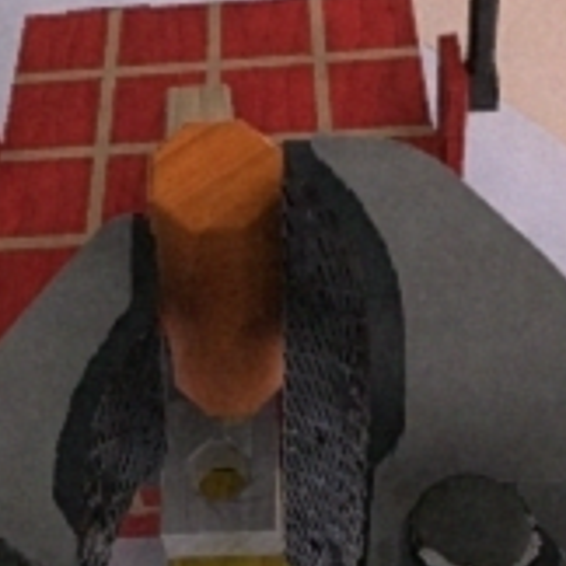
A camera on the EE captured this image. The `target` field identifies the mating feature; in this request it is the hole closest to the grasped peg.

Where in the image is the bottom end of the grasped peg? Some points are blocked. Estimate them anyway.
(233, 414)
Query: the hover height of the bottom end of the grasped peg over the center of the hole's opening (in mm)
11.8
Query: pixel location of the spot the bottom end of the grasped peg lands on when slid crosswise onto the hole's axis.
(210, 428)
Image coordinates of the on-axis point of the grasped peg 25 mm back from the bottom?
(227, 330)
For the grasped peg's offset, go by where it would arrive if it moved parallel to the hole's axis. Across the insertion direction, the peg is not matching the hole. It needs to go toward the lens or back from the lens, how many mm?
Toward the lens, 1.3 mm.
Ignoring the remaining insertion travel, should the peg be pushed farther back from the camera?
No.
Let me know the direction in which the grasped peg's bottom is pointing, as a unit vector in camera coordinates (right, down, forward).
[0.05, 0.61, 0.79]
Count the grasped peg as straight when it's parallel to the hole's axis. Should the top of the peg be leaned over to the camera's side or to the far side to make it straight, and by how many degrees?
To the far side, 8 degrees.
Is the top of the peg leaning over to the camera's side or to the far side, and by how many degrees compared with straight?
To the camera's side, 8 degrees.
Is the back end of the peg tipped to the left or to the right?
right
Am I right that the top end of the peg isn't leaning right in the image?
No
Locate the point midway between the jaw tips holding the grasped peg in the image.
(221, 227)
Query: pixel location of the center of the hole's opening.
(219, 471)
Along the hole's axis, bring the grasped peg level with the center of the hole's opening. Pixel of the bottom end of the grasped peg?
(241, 458)
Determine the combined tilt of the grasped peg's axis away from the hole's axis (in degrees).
9
